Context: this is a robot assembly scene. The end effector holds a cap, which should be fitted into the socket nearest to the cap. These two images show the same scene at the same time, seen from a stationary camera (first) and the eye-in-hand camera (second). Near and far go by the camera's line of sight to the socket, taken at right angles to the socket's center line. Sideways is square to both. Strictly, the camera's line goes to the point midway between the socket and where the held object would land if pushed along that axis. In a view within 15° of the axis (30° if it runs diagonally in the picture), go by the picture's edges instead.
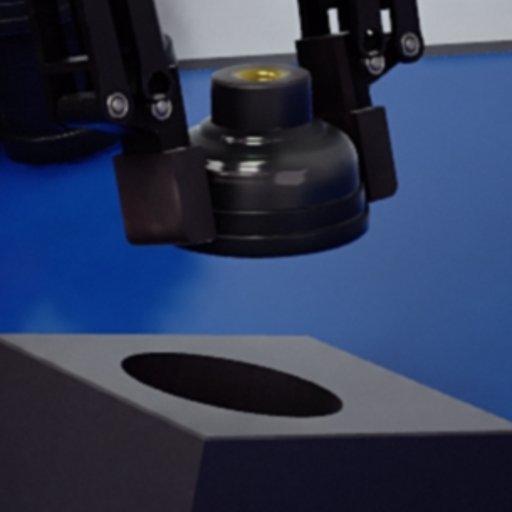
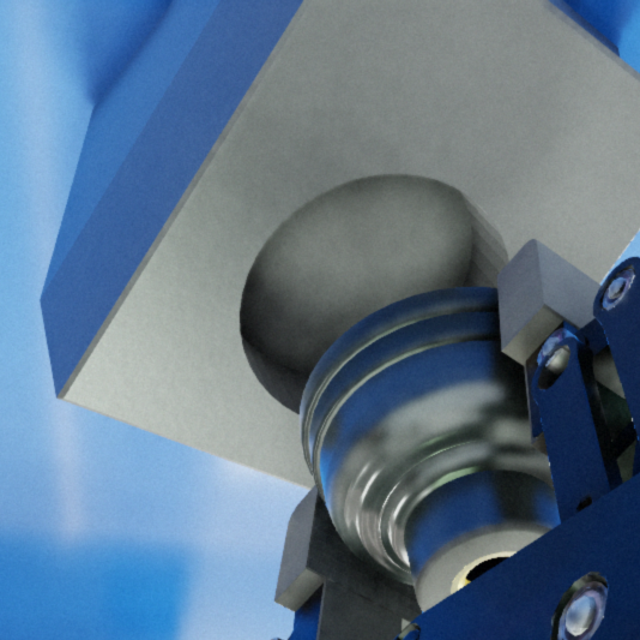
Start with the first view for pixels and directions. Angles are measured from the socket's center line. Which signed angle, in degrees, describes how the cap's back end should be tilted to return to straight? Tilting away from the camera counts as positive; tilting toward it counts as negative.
+6°

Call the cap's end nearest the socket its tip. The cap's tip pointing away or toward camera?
away

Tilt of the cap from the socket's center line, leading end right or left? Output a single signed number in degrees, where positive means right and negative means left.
12

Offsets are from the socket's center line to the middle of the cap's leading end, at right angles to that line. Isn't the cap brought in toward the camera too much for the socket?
No

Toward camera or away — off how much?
0.7 mm away from the camera.
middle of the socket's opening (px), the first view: x=232, y=384
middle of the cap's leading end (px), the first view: x=263, y=229
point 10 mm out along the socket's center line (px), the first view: x=241, y=335
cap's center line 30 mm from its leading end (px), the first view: x=260, y=79
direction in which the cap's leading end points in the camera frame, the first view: [0.02, 0.97, 0.26]
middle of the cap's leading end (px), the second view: x=452, y=407
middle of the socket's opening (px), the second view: x=381, y=307
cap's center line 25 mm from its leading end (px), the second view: x=488, y=544
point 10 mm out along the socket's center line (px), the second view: x=401, y=337
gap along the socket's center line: 31.2 mm
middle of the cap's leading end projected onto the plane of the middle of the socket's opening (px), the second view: x=382, y=303
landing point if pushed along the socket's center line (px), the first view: x=234, y=383

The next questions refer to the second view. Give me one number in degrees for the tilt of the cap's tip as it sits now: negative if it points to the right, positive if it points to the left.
-13°

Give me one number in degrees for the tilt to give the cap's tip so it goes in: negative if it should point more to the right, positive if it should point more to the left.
+13°
